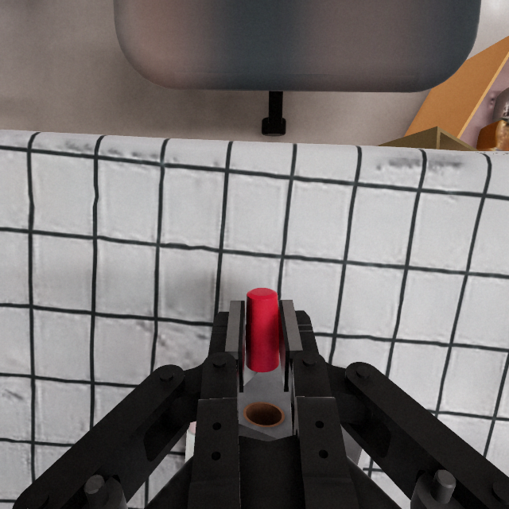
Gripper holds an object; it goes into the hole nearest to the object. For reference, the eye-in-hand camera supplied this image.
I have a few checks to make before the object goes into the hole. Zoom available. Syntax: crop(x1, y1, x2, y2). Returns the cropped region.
crop(190, 270, 420, 500)
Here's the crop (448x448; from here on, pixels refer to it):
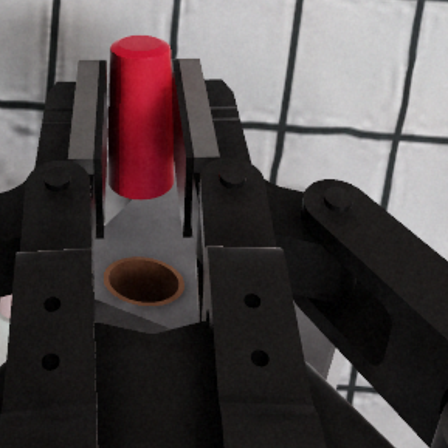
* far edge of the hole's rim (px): (145, 260)
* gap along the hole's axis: 23.0 mm

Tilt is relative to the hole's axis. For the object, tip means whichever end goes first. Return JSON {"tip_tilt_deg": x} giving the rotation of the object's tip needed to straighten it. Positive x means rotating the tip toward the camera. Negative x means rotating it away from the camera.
{"tip_tilt_deg": 7}

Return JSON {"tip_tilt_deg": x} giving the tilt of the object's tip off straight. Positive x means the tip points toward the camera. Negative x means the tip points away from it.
{"tip_tilt_deg": -7}
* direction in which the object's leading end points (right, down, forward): [0.01, 0.96, 0.29]

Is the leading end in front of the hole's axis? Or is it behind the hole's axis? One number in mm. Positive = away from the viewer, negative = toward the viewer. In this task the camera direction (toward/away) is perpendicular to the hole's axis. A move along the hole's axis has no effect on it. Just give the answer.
5.4
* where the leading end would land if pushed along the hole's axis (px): (132, 265)

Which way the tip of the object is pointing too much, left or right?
It points too much to the right.

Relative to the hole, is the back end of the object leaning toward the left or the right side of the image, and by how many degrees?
Toward the left side, 5 degrees
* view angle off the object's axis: 57°
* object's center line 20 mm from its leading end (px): (140, 108)
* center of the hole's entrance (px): (143, 280)
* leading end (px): (140, 181)
